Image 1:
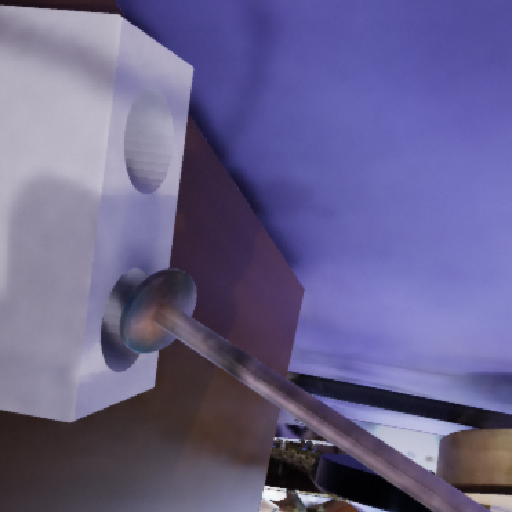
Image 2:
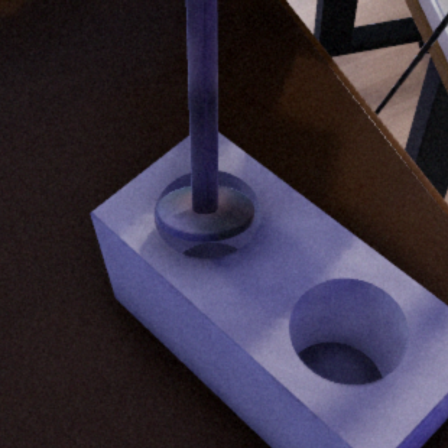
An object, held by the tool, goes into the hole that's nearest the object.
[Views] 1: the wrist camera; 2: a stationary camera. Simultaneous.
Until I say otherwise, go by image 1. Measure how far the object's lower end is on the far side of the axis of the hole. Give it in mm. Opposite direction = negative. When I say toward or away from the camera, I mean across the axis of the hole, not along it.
2.4

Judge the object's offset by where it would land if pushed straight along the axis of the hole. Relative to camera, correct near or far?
Near

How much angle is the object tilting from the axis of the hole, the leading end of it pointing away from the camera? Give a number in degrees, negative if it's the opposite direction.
16

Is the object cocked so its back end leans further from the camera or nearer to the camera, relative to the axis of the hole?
nearer
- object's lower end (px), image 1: (156, 309)
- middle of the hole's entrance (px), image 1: (128, 320)
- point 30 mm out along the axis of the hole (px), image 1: (269, 342)
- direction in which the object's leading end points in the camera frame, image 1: [-0.80, -0.41, 0.45]
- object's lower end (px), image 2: (205, 216)
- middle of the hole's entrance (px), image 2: (207, 212)
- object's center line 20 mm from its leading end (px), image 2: (203, 120)
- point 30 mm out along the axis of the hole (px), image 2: (199, 111)
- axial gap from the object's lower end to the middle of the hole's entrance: 4.4 mm
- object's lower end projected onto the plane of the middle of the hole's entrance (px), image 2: (206, 229)
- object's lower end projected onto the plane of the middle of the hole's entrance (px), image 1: (137, 306)

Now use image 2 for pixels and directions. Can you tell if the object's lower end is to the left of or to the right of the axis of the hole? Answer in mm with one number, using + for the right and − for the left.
-0.4
